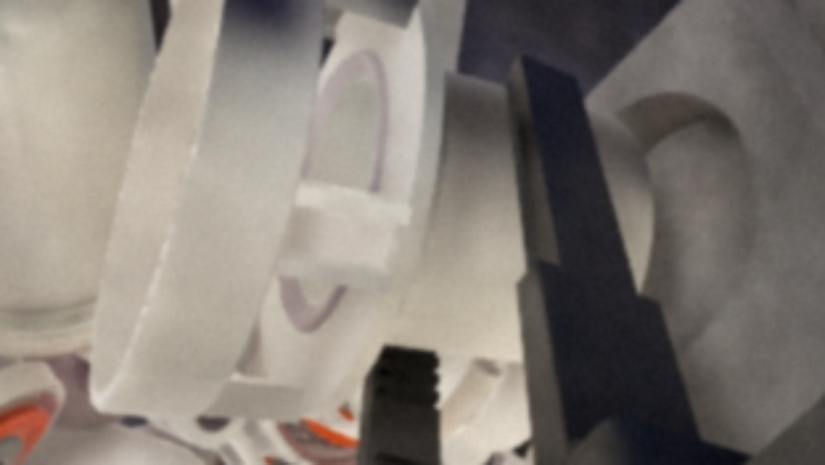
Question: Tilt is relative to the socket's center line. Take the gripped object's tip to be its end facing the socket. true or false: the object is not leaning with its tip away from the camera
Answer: true
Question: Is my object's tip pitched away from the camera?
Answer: No.
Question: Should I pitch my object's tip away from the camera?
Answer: Yes.
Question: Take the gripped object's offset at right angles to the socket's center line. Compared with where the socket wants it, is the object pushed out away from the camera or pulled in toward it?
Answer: Pushed out
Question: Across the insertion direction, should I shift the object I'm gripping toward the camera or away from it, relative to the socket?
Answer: I should shift it toward the camera.
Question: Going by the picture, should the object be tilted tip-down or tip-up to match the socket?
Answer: tip-down
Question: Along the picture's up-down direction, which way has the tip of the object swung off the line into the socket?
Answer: Upward
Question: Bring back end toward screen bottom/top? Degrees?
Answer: Toward screen top, 7.3°
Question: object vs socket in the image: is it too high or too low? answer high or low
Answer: low
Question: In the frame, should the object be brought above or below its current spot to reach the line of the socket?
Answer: Above
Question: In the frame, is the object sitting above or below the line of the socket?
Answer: Below
